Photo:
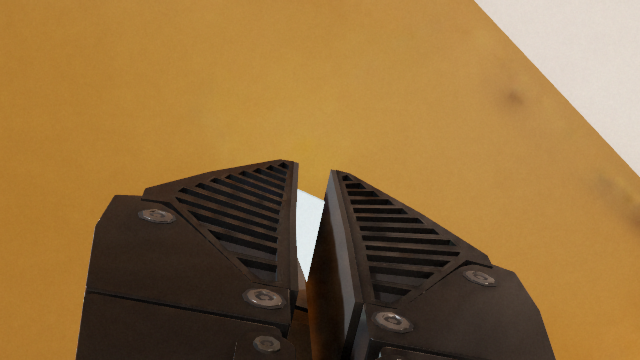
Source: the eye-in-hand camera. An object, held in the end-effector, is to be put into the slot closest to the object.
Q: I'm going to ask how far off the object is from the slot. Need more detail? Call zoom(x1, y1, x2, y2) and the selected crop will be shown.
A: zoom(260, 150, 450, 340)
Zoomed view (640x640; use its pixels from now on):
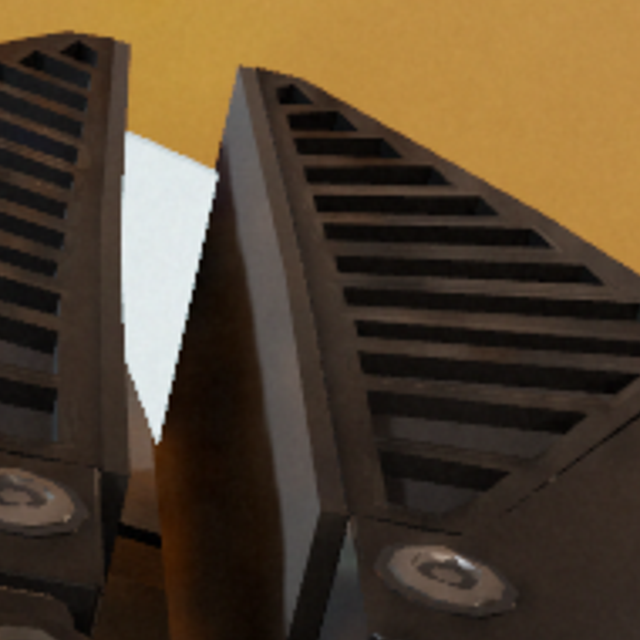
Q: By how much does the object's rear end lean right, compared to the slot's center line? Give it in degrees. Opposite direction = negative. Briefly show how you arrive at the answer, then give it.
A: Leading end at (164, 456)
20 mm back along its center line: (137, 167)
If it were straight, that would be at (258, 179)
The difference has a component of 118.4 px left
At about 15.32 px/mm, that's 118.4 / 15.32 = 7.7 mm
Its rear end leans asin(7.7 / 20) = 23° that way, so its leading end points right
=> -23
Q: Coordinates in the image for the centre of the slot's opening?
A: (133, 533)
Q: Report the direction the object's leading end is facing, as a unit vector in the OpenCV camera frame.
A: [0.09, 0.97, 0.22]
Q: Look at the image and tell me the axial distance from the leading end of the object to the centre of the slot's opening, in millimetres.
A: 5.8
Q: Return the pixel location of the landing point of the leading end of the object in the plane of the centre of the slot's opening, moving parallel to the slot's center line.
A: (137, 534)
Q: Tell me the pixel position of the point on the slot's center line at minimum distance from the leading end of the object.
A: (160, 455)
